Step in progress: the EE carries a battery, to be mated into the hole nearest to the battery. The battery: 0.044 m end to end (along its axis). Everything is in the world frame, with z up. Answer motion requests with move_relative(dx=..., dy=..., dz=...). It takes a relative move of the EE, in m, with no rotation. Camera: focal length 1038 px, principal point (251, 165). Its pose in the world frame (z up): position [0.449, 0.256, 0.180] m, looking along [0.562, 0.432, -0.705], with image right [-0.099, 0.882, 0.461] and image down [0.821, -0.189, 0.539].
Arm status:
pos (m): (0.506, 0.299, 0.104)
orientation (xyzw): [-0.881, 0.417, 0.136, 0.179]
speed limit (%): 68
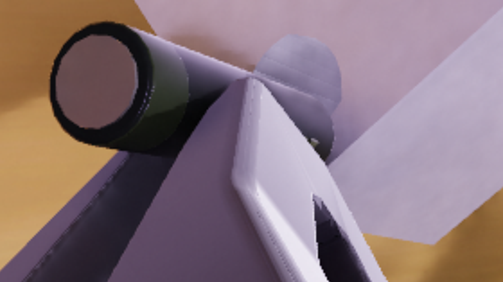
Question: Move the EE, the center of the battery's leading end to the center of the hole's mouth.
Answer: move_relative(dx=-0.003, dy=0.002, dz=-0.006)
